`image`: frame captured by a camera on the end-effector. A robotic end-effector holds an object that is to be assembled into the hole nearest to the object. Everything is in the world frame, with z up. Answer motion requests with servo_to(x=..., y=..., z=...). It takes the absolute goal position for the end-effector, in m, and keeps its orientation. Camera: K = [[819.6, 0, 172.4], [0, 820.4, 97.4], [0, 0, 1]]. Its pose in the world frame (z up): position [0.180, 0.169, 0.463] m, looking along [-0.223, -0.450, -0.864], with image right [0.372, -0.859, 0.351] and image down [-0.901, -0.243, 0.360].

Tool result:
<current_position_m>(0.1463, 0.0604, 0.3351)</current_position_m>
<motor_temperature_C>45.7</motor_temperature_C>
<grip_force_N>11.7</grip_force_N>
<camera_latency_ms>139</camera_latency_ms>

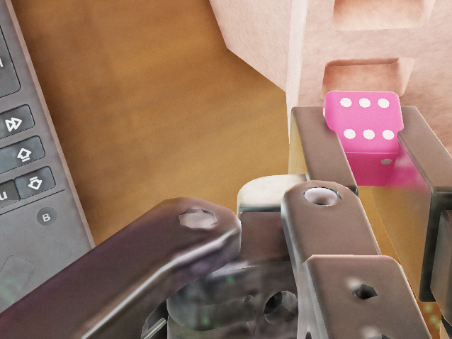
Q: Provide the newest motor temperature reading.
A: 45.7 C
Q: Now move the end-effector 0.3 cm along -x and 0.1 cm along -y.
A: servo_to(x=0.1433, y=0.0594, z=0.3351)
